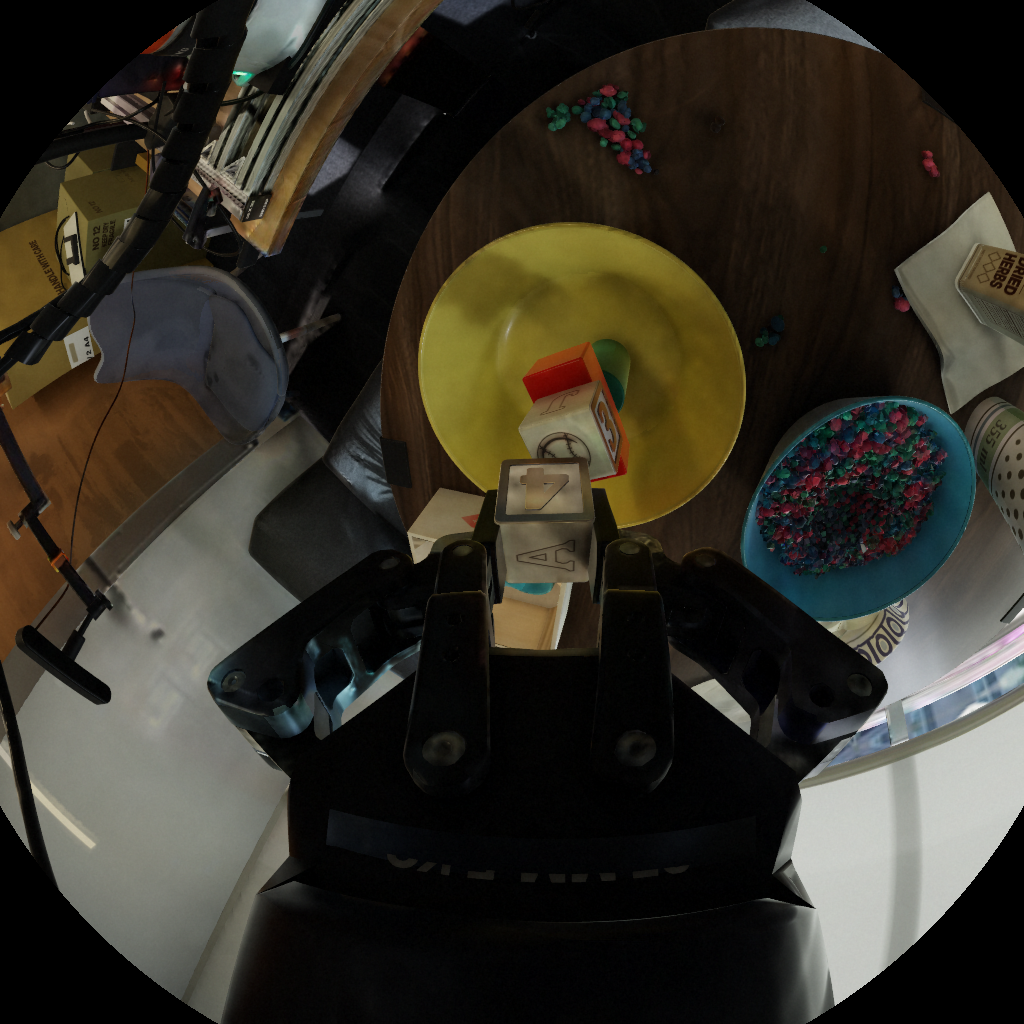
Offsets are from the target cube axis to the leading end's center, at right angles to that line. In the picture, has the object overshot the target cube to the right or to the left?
It has overshot to the left.
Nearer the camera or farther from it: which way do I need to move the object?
Nearer the camera.
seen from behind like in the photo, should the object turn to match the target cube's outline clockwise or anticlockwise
anticlockwise
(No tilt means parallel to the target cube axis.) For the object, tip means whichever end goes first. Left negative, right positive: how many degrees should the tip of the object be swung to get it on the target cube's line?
15°
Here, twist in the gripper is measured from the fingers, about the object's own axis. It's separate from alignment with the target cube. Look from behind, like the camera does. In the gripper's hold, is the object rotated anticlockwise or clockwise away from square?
It's rotated anticlockwise by 2 degrees.
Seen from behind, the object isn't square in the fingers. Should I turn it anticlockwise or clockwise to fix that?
clockwise
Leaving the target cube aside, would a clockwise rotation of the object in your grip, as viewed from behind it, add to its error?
No
